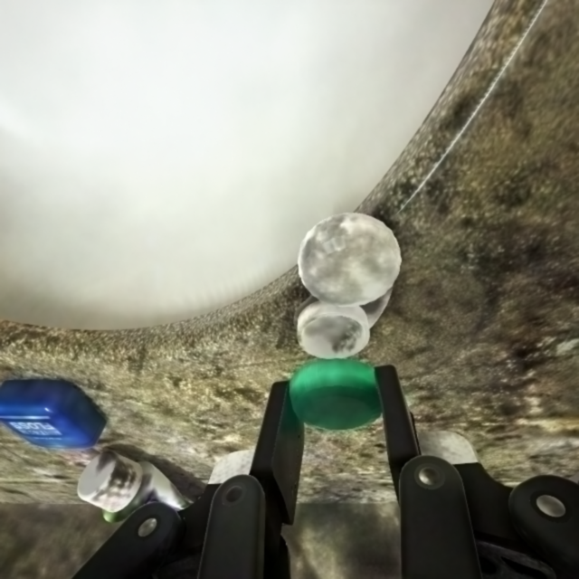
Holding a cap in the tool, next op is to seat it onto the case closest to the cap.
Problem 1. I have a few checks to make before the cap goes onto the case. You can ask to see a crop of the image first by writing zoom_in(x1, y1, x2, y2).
zoom_in(240, 260, 390, 410)
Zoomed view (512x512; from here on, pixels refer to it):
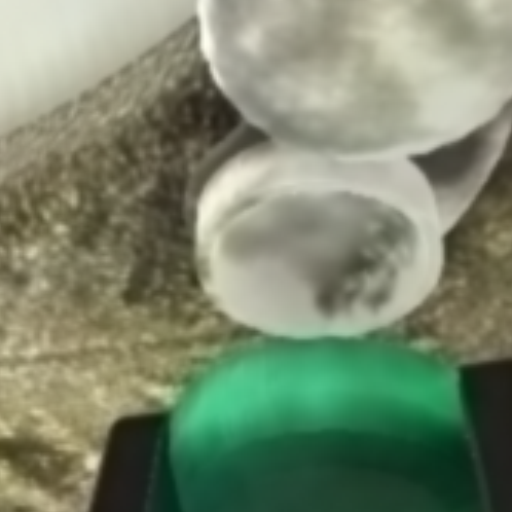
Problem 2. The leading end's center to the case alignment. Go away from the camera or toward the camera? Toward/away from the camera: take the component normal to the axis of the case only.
Toward
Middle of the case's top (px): (318, 266)
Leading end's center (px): (328, 430)
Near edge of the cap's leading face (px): (321, 333)
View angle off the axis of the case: 51°
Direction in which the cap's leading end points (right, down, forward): [0.06, -0.67, 0.74]
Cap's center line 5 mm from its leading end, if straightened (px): (331, 475)
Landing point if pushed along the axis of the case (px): (318, 288)
